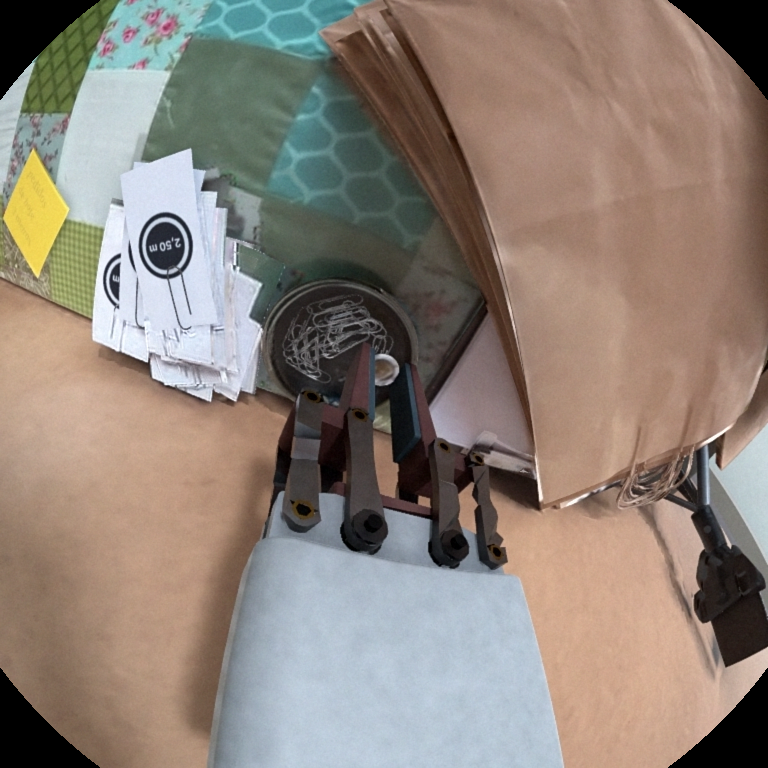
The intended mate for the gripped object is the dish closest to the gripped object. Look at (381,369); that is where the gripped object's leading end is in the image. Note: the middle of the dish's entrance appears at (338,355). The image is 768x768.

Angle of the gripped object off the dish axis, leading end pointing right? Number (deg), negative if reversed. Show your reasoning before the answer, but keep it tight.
Leading end at (381,369)
10 mm back along its center line: (381,379)
If it were straight, that would be at (381,379)
The difference has a component of 0.2 px left
At about 1.84 px/mm, that's 0.2 / 1.84 = 0.1 mm
Its rear end leans asin(0.1 / 10) = 1° that way, so its leading end points right
Answer: 1
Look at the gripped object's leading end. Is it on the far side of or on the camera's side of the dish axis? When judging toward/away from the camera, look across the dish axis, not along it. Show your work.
Leading end at (381,369), dish at (338,355)
Gap along the axis ≈ 3.2 mm
Pushed straight in, it lands at (381,366)
Its miss has a component of 7.6 px away from the camera
Scale that way ≈ 1.49 px/mm
Offset = 7.6 / 1.49 = 5.1 mm
Answer: Far side
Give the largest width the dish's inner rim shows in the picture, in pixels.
150
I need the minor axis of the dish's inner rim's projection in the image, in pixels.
131
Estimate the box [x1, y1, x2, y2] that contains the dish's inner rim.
[265, 282, 414, 413]
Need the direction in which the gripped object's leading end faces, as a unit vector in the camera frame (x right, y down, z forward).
[-0.02, -0.56, 0.83]
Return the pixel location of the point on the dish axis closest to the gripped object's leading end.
(338,358)
